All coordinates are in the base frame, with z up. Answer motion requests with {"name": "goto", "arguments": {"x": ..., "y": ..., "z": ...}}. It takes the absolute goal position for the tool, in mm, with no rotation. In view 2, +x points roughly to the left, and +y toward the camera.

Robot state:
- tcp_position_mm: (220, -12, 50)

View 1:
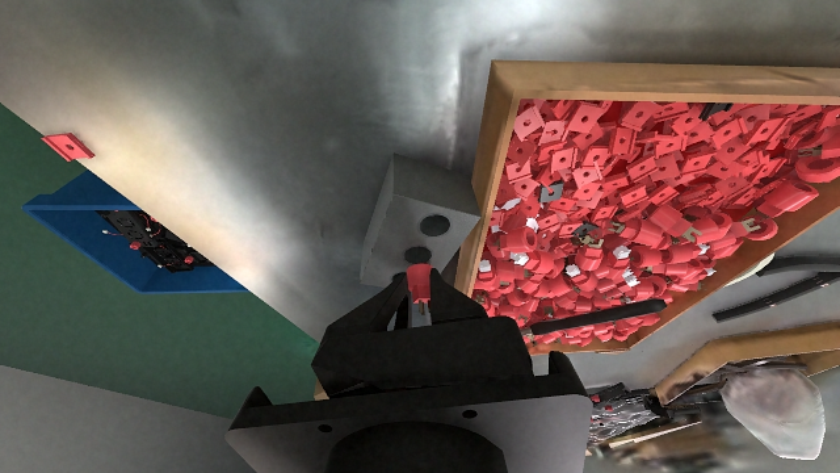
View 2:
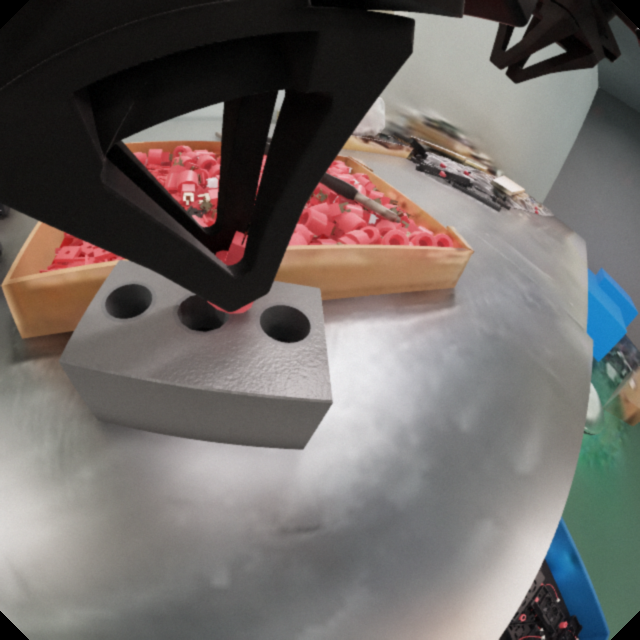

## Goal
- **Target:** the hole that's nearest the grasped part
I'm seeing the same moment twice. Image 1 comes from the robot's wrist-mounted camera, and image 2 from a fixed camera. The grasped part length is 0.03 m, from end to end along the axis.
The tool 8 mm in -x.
{"name": "goto", "arguments": {"x": 212, "y": -12, "z": 50}}
